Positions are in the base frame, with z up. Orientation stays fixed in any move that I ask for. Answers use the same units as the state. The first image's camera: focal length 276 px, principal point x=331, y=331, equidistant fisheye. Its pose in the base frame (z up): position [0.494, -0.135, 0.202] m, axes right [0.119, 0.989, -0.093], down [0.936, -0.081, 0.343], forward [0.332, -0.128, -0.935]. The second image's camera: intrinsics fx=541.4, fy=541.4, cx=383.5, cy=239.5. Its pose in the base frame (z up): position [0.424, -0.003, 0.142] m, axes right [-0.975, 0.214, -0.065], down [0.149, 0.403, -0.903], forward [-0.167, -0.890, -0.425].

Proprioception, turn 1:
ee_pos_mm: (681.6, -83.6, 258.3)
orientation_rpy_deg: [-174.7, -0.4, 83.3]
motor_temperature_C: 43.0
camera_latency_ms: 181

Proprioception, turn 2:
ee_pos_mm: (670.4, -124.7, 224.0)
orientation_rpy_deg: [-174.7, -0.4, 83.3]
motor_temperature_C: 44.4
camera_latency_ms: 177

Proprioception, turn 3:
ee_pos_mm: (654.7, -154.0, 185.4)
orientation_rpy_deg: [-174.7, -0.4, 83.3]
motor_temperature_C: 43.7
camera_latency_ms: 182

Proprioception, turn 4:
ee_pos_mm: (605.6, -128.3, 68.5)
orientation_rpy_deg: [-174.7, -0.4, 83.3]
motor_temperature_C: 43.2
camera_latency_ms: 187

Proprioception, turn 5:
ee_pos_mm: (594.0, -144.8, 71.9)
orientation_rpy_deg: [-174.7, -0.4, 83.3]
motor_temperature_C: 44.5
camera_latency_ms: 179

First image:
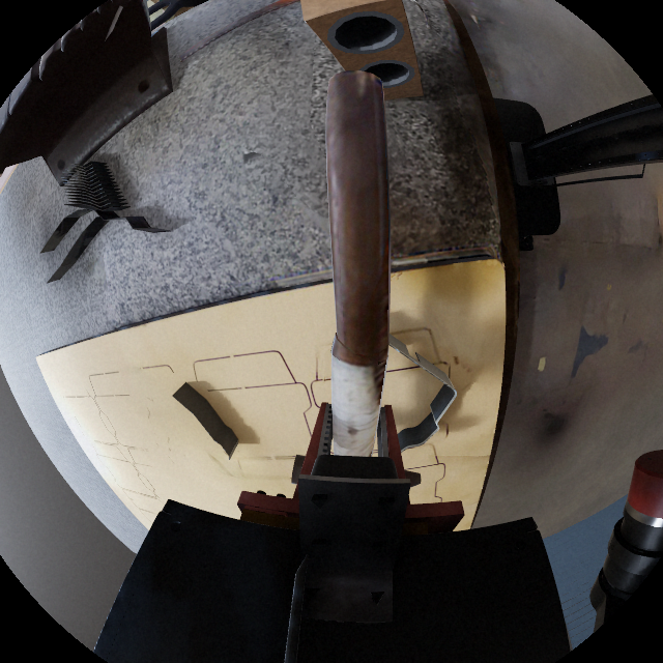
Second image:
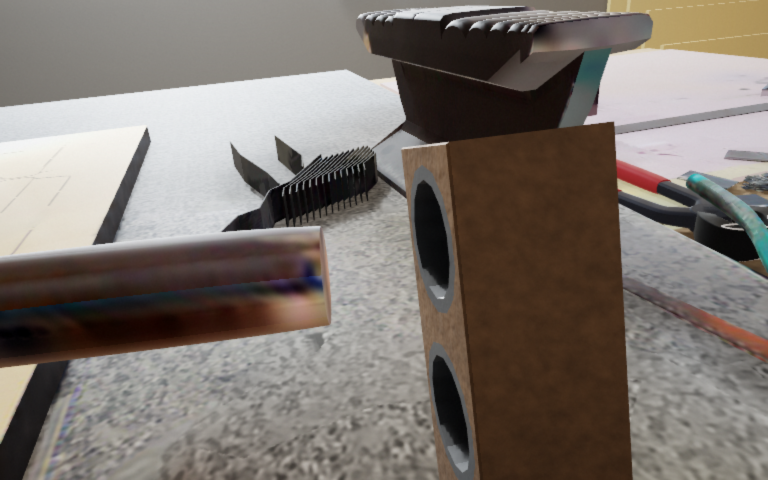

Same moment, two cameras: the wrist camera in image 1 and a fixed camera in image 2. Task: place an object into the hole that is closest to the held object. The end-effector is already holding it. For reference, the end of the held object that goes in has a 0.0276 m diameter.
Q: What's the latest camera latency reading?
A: 179 ms
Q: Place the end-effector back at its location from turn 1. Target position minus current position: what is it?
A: (87.6, 61.2, 186.4)
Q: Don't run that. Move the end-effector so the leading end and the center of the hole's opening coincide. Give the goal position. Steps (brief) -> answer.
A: Now at (594.0, -144.8, 71.9)
Move by (-25.2, 8.8, 9.8)
x: 594.0 - 25.2 = 568.8
y: -144.8 + 8.8 = -136.0
z: 71.9 + 9.8 = 81.7
Final answer: (568.8, -136.0, 81.7)
